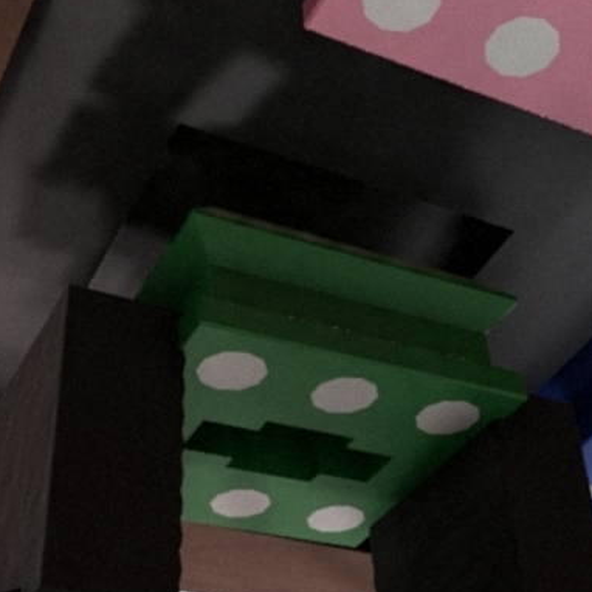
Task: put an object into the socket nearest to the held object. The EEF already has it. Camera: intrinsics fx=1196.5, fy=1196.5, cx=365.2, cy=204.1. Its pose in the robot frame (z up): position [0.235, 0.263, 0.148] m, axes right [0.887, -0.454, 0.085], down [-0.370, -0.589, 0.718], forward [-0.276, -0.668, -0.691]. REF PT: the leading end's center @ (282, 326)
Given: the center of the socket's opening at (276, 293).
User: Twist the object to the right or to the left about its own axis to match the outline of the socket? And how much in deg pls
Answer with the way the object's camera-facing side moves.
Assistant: Left, 0.8°
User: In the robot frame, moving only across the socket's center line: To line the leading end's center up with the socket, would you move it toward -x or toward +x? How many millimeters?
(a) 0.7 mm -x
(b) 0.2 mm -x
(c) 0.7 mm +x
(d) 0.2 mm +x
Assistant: a
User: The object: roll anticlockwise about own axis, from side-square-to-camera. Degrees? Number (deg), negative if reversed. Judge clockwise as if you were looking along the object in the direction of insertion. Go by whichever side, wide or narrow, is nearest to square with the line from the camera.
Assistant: -28.3
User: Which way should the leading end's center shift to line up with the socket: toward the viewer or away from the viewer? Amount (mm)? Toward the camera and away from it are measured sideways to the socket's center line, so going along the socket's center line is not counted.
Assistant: Away, 0.8 mm
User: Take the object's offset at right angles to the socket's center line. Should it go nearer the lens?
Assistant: No
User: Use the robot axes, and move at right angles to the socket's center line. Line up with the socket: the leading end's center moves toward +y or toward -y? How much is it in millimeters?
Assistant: -y, 0.6 mm
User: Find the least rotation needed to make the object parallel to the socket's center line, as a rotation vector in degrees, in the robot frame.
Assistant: [-3, 1, 0]
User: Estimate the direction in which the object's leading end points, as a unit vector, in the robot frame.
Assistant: [0.02, 0.06, -1.00]
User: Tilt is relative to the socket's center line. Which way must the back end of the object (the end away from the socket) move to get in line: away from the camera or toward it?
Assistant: Toward it
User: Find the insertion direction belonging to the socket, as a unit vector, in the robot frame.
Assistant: [0.00, 0.00, -1.00]
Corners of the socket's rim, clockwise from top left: (178, 121), (517, 230), (349, 421), (50, 352)
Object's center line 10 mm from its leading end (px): (288, 440)
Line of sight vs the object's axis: 55.3°
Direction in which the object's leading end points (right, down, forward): [-0.09, -0.76, 0.64]
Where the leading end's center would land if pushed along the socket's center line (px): (280, 286)
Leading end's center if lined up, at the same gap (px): (278, 333)
